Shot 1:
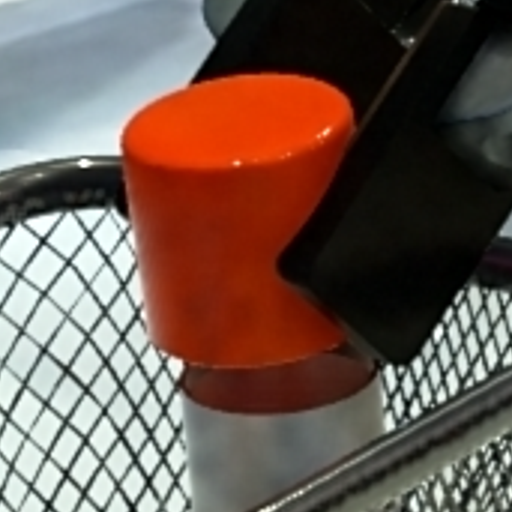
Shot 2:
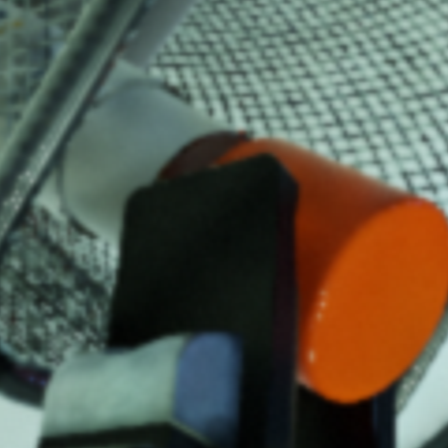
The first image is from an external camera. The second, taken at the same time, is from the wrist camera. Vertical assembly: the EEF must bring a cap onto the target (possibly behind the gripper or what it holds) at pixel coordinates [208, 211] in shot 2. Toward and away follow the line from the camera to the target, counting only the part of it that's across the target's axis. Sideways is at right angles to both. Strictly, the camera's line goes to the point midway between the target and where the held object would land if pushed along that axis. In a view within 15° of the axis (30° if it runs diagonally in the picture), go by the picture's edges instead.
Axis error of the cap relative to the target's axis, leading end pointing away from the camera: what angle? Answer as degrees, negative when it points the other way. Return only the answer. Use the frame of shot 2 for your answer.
0
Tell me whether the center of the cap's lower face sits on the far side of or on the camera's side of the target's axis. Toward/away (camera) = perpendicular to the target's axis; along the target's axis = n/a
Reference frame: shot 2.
far side
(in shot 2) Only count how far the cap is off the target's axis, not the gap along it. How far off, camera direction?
1.5 mm too far from the camera.
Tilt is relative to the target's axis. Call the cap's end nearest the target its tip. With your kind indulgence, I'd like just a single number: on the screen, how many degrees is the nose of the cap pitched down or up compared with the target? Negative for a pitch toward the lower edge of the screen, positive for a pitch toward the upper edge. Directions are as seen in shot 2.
-4°
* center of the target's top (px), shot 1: (279, 372)
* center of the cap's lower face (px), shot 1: (262, 315)
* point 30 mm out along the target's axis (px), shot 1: (258, 133)
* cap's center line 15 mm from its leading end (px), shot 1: (245, 199)
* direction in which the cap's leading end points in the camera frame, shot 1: [0.17, 0.87, 0.46]
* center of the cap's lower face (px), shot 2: (248, 232)
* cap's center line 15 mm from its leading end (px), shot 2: (328, 273)
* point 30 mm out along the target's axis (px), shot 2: (360, 307)
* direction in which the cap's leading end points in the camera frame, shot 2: [-0.61, -0.26, 0.75]
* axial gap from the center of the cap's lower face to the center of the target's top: 7.0 mm
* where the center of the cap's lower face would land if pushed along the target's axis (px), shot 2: (216, 212)
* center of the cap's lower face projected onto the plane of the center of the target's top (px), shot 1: (266, 370)
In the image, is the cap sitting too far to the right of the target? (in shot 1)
No
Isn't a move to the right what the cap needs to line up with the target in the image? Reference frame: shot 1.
Yes
